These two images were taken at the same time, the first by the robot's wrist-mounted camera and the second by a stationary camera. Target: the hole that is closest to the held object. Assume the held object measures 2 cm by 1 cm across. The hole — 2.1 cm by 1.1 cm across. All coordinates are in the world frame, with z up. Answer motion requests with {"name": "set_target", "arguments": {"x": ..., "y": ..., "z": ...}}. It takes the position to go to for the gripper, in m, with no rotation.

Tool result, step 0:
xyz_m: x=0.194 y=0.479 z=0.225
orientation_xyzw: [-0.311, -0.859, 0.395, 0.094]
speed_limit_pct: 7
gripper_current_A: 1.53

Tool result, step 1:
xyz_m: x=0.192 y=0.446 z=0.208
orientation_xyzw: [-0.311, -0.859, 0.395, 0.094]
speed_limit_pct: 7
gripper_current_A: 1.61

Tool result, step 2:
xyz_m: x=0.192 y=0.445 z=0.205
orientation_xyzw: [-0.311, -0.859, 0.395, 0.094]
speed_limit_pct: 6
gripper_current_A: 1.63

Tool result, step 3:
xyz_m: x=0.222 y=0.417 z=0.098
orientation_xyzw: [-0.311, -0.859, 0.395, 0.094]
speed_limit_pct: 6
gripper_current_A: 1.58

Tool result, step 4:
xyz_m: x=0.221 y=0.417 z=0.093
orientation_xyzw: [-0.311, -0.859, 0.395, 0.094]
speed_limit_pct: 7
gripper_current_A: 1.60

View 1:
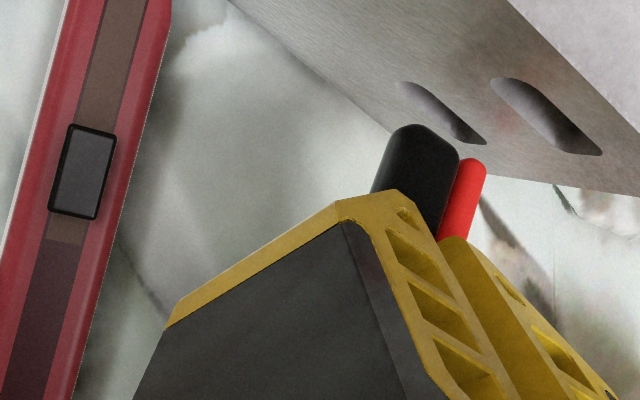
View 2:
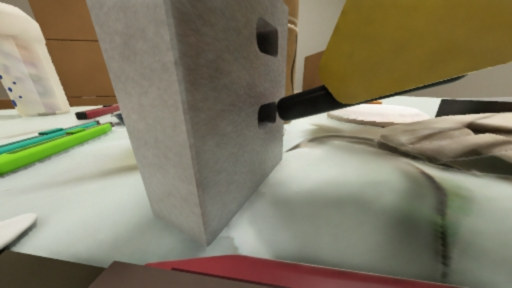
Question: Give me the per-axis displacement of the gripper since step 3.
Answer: x=-0.001 y=0.000 z=-0.005
